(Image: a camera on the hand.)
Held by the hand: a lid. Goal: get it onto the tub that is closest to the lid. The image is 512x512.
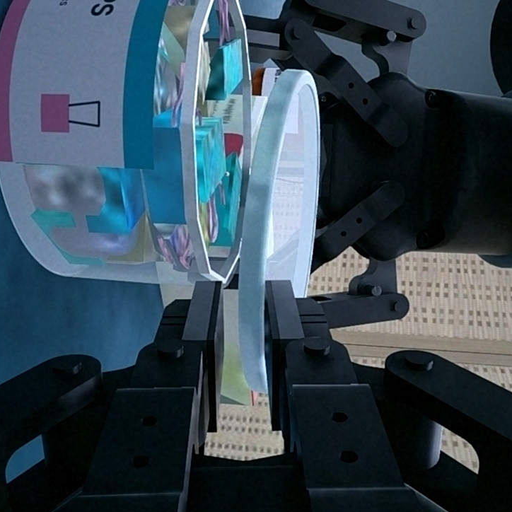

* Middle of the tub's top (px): (229, 139)
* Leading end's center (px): (278, 233)
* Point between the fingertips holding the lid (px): (244, 326)
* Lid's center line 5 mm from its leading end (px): (293, 235)
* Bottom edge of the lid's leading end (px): (264, 384)
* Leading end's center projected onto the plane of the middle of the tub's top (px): (225, 231)
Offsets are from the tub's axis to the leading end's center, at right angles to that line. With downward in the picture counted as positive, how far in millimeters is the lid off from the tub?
+30 mm
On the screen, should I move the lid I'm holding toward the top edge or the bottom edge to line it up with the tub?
top
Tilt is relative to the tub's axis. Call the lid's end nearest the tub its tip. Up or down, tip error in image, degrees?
Up 3°
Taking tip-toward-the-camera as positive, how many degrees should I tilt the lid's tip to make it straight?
4 degrees
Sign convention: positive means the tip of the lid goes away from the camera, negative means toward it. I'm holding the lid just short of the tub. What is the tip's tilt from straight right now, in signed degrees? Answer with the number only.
4
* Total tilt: 5°
